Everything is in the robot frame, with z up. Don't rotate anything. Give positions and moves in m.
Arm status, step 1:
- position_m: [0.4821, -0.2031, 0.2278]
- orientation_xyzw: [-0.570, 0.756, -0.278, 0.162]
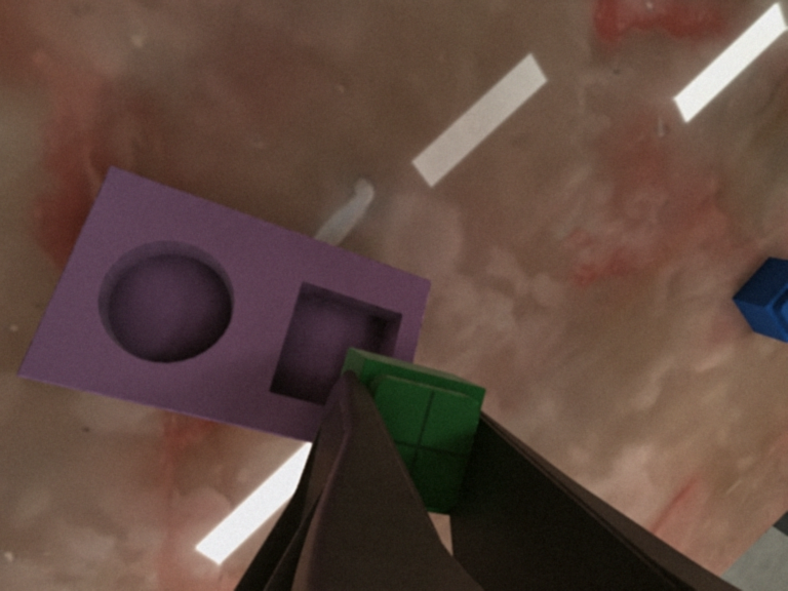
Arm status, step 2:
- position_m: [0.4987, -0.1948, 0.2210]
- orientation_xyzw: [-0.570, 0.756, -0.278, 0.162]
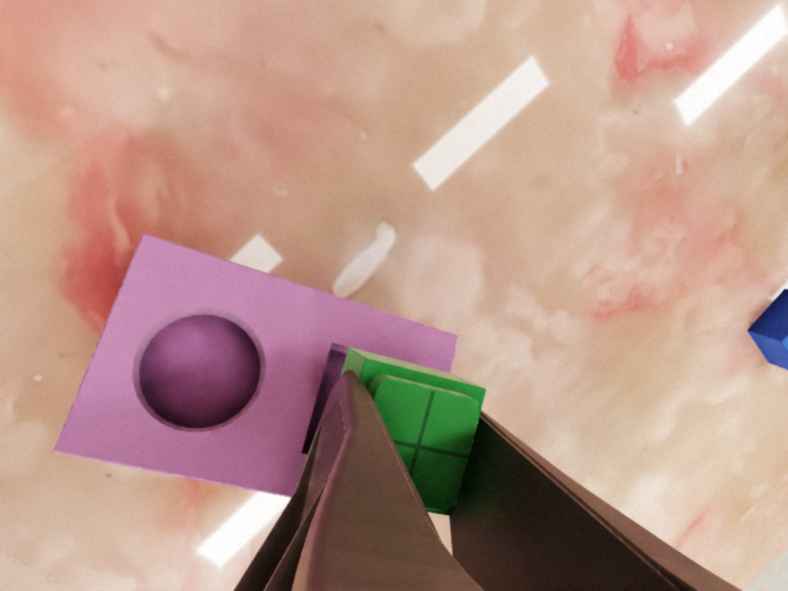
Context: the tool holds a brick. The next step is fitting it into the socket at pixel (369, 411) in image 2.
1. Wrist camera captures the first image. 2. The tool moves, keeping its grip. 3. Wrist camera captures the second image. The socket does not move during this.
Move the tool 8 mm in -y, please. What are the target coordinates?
[0.4987, -0.2028, 0.2210]
